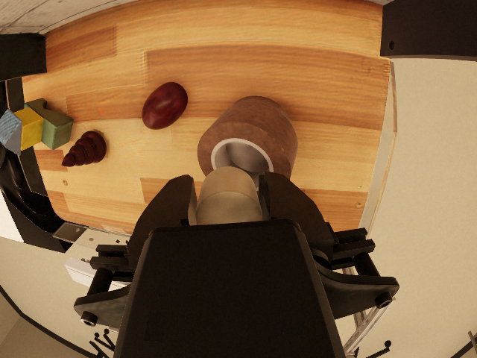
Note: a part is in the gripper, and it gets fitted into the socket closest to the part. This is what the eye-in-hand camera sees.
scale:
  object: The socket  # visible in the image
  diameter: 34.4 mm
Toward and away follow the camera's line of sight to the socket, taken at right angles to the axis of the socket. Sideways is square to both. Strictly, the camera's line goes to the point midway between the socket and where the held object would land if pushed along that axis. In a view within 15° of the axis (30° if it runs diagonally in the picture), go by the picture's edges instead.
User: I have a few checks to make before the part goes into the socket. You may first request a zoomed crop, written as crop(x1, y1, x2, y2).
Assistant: crop(130, 110, 300, 280)
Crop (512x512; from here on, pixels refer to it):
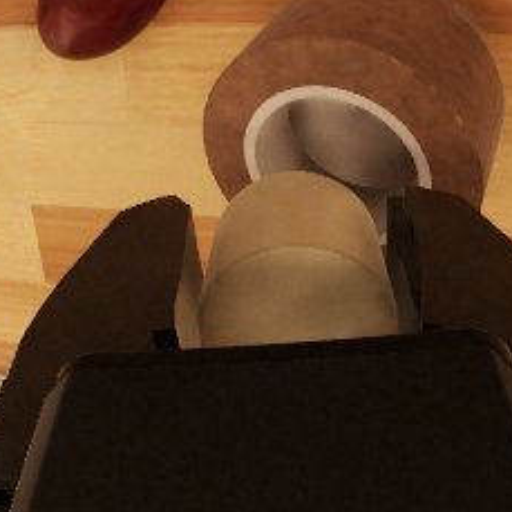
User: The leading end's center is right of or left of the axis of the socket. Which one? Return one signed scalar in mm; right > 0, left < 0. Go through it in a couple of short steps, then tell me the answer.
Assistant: Leading end at [295, 247], socket at [334, 172]
Gap along the axis ≈ 21.3 mm
Pushed straight in, it lands at [335, 175]
Its miss has a component of 1.8 px right
Scale that way ≈ 5.07 px/mm
Offset = 1.8 / 5.07 = 0.4 mm
So: +0.4
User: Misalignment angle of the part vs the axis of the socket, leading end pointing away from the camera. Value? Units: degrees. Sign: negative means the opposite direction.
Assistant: +27
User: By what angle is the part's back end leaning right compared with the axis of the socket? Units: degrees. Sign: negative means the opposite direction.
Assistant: +12
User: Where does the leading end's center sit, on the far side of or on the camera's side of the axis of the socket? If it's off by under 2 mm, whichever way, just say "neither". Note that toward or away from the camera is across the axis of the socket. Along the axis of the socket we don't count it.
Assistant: neither
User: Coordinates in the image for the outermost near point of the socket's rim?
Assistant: [368, 111]
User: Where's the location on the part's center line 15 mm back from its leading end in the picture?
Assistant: [296, 287]
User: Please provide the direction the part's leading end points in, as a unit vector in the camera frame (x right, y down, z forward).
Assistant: [-0.05, -0.38, 0.93]
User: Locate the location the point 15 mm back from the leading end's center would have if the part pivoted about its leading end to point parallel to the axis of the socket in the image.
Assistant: [262, 308]
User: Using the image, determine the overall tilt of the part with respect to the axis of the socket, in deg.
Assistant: 29
